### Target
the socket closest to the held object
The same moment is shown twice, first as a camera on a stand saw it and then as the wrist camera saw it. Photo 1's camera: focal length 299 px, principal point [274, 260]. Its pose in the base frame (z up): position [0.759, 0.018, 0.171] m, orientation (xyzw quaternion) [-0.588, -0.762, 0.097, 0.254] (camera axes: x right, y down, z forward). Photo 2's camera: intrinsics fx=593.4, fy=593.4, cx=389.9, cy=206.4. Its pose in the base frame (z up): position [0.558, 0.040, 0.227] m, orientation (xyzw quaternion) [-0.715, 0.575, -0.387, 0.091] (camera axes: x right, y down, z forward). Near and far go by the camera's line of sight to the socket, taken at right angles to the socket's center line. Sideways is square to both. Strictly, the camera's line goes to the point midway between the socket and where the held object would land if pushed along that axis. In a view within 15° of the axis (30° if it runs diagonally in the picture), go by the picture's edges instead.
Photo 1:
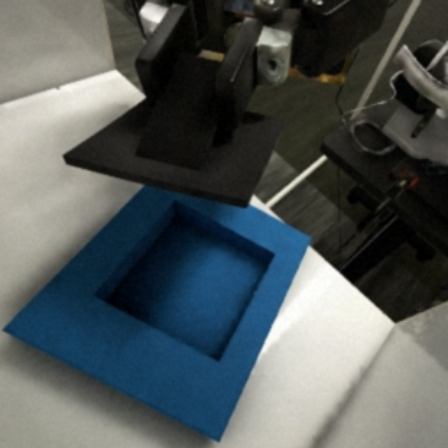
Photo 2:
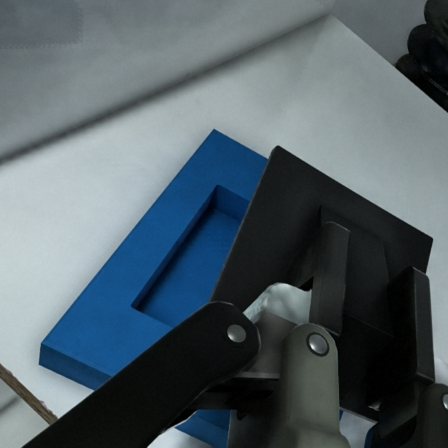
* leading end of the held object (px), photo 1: [193, 144]
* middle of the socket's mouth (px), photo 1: [194, 272]
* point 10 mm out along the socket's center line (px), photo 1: [195, 264]
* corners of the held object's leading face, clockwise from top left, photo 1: [66, 167], [157, 99], [284, 128], [246, 211]
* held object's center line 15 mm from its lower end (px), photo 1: [190, 107]
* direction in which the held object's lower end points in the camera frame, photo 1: [-0.13, 0.66, 0.74]
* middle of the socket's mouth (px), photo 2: [254, 278]
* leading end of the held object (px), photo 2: [327, 285]
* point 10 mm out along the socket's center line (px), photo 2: [261, 265]
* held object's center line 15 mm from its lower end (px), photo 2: [352, 273]
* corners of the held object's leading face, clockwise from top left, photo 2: [271, 149], [426, 241], [386, 429], [187, 347]
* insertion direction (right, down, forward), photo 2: [-0.45, 0.57, 0.68]
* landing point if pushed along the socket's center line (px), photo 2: [271, 357]
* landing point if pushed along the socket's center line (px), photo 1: [189, 219]
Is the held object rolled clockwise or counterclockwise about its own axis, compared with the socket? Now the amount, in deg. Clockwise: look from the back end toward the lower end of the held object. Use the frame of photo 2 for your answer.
9° counterclockwise
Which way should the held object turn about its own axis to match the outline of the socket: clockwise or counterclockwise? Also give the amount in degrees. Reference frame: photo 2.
9° clockwise
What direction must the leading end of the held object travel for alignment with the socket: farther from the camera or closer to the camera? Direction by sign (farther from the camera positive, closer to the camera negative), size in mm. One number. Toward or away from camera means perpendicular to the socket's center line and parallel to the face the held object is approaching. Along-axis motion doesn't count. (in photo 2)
25.1
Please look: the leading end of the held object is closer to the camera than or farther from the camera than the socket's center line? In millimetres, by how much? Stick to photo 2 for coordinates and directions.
25.1 mm closer
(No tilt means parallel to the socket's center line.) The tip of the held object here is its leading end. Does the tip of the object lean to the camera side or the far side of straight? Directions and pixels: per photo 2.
It leans to the far side, by 8°.
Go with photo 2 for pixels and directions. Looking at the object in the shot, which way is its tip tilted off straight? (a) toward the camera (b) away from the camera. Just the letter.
b
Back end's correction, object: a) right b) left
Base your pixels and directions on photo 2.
b
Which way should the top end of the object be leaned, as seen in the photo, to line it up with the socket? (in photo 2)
Left
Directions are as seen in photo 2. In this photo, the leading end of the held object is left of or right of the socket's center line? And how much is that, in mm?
22.8 mm right
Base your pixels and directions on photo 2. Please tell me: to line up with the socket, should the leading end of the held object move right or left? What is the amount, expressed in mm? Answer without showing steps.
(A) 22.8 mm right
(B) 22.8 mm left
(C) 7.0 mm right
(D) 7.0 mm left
B
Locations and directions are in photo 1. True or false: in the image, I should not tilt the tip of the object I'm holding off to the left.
False
